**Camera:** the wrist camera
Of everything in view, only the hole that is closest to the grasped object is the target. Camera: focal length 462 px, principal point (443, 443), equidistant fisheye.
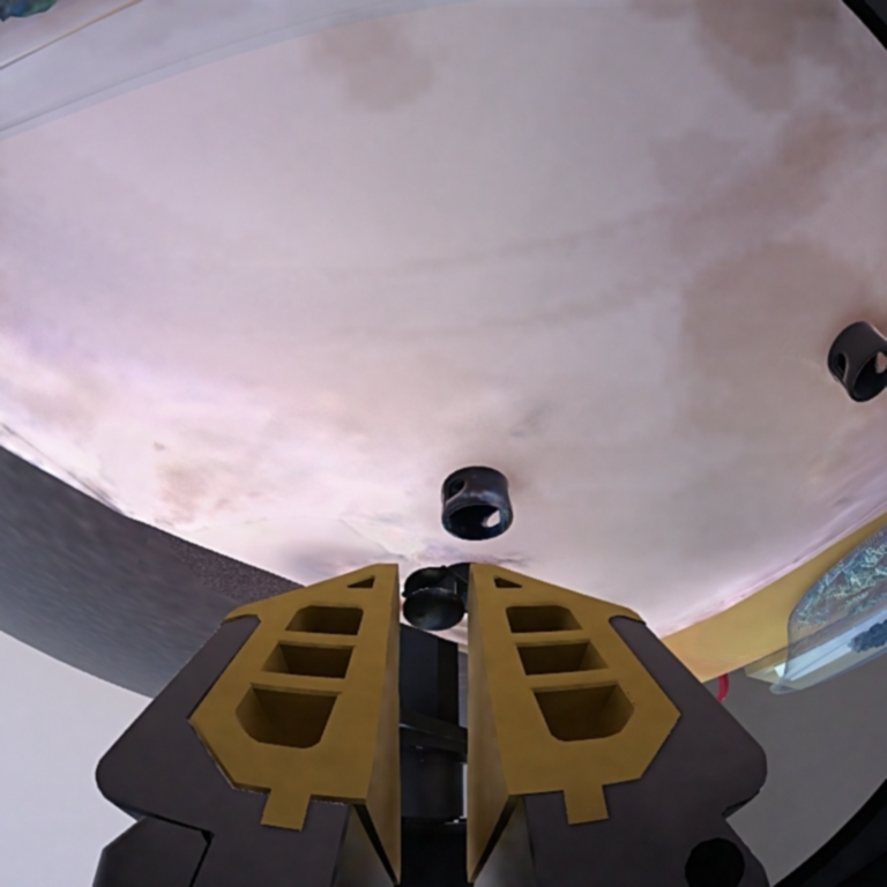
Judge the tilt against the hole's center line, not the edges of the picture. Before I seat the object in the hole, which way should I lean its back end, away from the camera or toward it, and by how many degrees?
Away from the camera, by 15.7 degrees.
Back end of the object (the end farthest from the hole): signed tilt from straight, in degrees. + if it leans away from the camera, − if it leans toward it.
-15.7°
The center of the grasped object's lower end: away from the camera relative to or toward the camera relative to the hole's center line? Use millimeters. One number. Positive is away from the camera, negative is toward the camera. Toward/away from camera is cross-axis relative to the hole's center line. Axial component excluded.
6.2
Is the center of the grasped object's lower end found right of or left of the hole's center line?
left
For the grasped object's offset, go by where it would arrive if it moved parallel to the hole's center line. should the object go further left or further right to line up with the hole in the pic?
further right
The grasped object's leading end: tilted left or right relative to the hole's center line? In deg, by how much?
left, 1.4°
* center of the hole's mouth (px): (477, 522)
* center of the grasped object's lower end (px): (433, 587)
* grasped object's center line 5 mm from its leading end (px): (433, 604)
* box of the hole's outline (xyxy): [447, 504, 506, 538]
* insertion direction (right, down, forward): [0.00, -0.71, 0.70]
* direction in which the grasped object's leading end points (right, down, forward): [-0.01, -0.49, 0.87]
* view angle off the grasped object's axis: 47.4°
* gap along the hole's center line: 12.9 mm
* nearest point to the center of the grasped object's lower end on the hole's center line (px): (480, 573)
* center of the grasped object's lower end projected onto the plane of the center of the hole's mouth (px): (434, 538)
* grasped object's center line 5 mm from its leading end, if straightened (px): (433, 607)
